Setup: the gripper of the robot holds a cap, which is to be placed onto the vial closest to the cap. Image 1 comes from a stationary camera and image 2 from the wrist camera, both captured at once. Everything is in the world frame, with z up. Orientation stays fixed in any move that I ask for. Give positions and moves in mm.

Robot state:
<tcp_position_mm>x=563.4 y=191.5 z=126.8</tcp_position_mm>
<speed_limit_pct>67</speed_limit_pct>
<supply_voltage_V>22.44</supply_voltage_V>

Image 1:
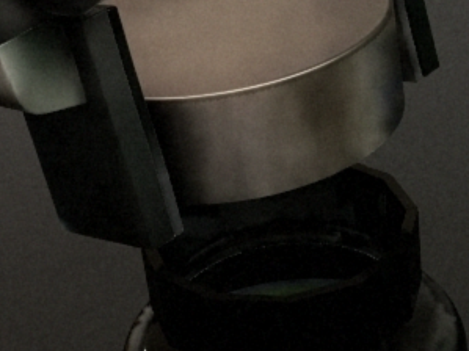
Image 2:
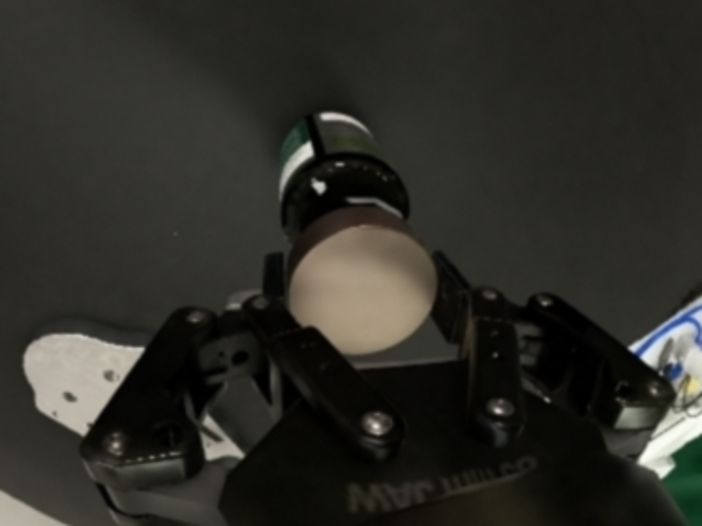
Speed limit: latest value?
67%

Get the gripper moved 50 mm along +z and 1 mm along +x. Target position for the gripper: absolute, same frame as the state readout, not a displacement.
x=564.4 y=191.5 z=176.8
